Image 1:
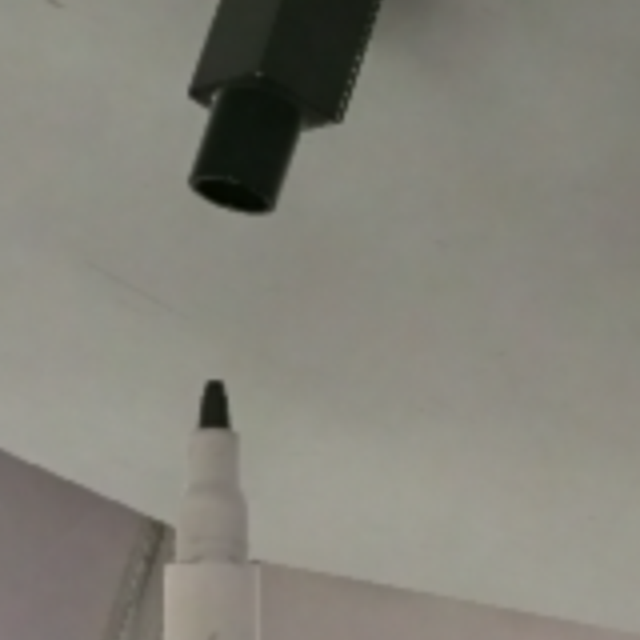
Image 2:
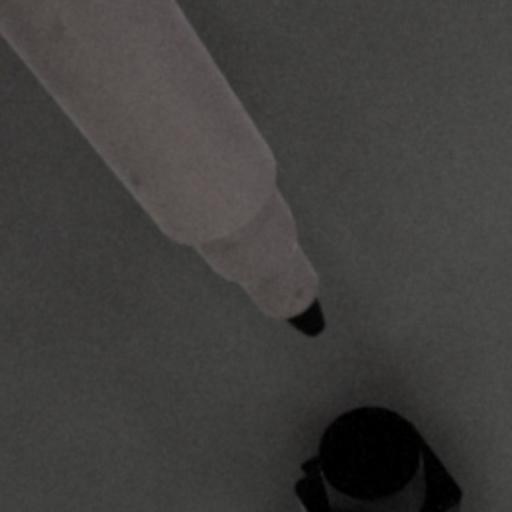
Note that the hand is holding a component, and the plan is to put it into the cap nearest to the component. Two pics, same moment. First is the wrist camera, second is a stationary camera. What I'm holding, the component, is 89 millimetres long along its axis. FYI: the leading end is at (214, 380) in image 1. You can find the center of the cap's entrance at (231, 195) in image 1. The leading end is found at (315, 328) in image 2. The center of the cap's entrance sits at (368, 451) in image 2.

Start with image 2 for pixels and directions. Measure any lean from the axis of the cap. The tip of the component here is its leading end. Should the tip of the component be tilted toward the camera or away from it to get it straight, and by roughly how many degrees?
Away from the camera, 9°
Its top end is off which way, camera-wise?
Away from the camera.
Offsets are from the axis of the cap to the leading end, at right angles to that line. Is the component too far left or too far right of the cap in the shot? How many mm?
Left, 2 mm
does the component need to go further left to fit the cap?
no
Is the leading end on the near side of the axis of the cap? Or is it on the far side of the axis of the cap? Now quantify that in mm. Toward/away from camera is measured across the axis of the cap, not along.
4 mm to the far side
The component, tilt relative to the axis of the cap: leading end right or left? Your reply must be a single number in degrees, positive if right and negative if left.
14
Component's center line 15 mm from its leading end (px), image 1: (212, 533)
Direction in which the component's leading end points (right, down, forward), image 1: [0.01, -1.00, 0.08]
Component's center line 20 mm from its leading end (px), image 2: (204, 174)
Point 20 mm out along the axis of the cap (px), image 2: (348, 353)
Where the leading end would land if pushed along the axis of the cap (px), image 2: (337, 418)
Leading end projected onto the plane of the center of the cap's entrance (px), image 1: (267, 213)
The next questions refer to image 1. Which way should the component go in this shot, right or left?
It should go left.
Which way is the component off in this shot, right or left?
It's off to the right.
